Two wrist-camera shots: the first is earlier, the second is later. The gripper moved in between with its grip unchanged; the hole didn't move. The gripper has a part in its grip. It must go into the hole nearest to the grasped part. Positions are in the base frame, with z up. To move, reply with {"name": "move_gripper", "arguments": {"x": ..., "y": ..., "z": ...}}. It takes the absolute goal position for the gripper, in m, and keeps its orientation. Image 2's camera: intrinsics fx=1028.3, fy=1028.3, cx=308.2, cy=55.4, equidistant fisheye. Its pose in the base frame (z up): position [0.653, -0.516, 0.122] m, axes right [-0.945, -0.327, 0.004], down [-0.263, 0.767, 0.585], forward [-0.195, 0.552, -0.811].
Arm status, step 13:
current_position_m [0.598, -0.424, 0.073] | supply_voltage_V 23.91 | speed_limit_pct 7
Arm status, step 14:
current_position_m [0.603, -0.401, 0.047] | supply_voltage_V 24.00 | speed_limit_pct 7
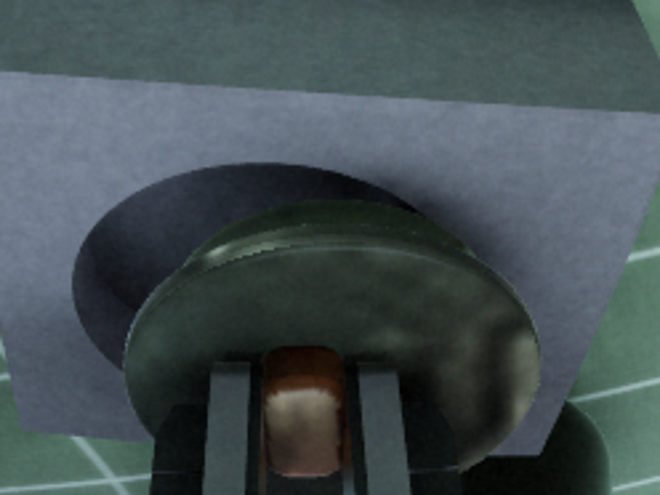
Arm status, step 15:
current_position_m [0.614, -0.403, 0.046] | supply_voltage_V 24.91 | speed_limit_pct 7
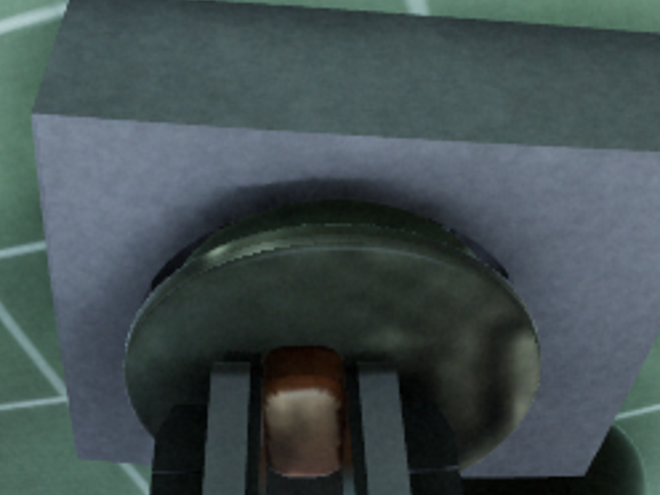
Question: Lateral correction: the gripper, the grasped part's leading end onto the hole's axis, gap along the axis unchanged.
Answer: {"name": "move_gripper", "arguments": {"x": 0.612, "y": -0.396, "z": 0.046}}
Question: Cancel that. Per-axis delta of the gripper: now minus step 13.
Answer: [0.016, 0.021, -0.027]
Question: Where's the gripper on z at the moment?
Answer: 0.046 m
